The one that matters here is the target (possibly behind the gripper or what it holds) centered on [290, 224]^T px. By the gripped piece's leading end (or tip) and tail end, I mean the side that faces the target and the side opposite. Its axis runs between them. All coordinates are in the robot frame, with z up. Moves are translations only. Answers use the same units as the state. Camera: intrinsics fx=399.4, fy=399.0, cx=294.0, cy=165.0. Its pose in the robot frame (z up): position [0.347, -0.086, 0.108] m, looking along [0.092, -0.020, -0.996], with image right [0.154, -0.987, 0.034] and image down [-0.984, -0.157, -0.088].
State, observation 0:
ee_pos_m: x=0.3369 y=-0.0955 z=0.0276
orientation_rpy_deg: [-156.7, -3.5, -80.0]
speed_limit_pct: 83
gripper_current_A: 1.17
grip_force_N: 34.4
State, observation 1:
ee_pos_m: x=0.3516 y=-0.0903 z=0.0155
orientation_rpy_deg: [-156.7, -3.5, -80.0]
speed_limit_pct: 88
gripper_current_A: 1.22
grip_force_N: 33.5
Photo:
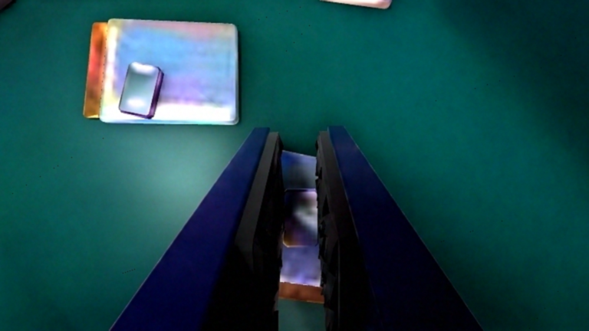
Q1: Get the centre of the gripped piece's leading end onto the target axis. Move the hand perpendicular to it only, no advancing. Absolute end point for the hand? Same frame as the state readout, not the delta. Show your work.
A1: Now at x=0.3516 y=-0.0903 z=0.0155
Move by x=-0.0025 y=0.0019 z=0.0000
x: 0.3516 - 0.0025 = 0.3491
y: -0.0903 + 0.0019 = -0.0884
z: 0.0155 + 0.0000 = 0.0155
Answer: x=0.3491 y=-0.0884 z=0.0155
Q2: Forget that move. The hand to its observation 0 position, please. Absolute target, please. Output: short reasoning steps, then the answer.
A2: Now at x=0.3516 y=-0.0903 z=0.0155
Move by x=-0.0147 y=-0.0052 z=0.0121
x: 0.3516 - 0.0147 = 0.3369
y: -0.0903 - 0.0052 = -0.0955
z: 0.0155 + 0.0121 = 0.0276
Answer: x=0.3369 y=-0.0955 z=0.0276
